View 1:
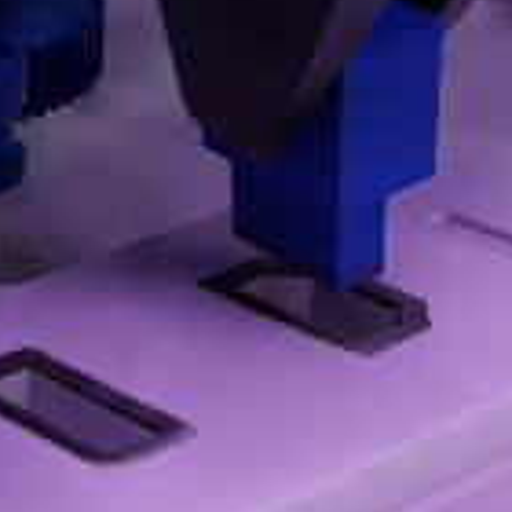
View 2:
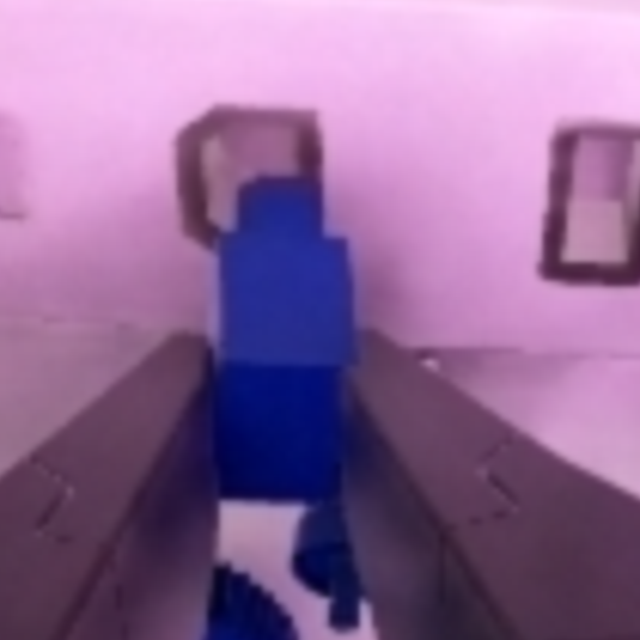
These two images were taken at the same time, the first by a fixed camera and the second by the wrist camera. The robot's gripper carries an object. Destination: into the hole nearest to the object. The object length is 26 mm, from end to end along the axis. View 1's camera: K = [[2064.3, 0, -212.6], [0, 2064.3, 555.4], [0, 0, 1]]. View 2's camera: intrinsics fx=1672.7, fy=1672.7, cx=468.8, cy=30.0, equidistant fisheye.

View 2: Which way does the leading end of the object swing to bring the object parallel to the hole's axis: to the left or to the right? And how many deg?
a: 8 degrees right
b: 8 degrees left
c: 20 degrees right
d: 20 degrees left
a
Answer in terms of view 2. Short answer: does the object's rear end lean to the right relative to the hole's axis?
yes
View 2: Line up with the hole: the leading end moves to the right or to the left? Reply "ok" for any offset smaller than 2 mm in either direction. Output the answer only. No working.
left
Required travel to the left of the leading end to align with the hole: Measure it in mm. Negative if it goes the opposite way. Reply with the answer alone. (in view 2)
3
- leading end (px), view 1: (313,250)
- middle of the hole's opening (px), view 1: (323,298)
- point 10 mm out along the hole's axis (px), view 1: (334,209)
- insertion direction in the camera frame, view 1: [0.03, 0.85, 0.53]
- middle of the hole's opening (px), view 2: (249,189)
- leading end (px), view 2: (269,233)
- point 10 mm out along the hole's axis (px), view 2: (237,259)
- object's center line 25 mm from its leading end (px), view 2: (278,426)
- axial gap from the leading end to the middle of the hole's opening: 6 mm
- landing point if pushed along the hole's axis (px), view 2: (276,189)
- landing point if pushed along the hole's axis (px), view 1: (307,307)
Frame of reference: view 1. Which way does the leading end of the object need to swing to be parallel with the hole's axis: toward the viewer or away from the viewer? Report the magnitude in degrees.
toward, 7 degrees
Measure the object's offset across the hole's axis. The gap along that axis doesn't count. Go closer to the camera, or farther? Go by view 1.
Farther.
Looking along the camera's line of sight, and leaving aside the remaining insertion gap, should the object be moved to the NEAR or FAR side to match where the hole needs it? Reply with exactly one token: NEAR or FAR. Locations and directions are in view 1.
FAR
